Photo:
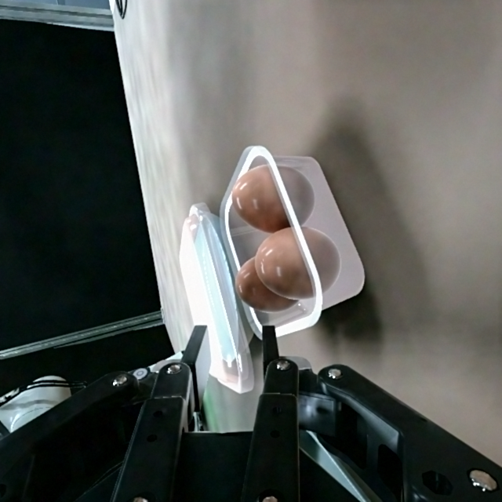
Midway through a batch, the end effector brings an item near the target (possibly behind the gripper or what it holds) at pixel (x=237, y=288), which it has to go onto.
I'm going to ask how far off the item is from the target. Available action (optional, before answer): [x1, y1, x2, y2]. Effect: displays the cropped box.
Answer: [50, 200, 320, 470]
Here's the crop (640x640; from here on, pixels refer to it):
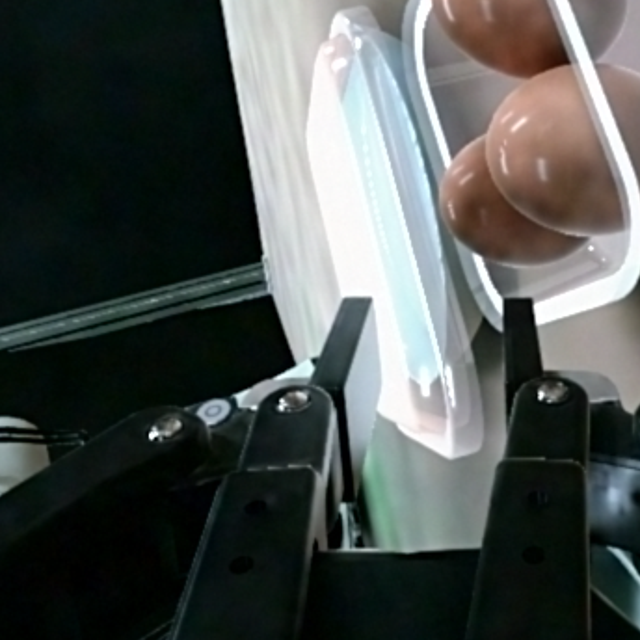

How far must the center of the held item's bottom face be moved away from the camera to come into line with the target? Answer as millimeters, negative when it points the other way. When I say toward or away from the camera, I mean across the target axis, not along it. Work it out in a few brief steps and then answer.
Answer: Leading end at (392, 236), target at (444, 209)
Gap along the axis ≈ 14.8 mm
Pushed straight on, it lands at (444, 223)
Its miss has a component of 3.3 px farther from the camera
Scale that way ≈ 1.16 px/mm
Offset = 3.3 / 1.16 = 2.8 mm
=> -2.8

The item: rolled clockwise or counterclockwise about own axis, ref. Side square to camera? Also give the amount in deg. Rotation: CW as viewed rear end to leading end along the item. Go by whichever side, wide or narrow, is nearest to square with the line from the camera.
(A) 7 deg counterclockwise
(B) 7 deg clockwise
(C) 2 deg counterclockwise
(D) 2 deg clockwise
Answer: A

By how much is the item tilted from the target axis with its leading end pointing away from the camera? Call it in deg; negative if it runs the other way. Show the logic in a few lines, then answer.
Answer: If it were straight, the item would be seen about 76° from end-on
It's seen about 80° from end-on
Its rear end leans 80 - 76 = 4° farther from the camera, so its leading end points closer to the camera
=> -4

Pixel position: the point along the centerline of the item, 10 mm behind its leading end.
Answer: (355, 246)

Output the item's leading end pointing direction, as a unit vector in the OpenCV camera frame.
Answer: [0.93, -0.20, 0.32]
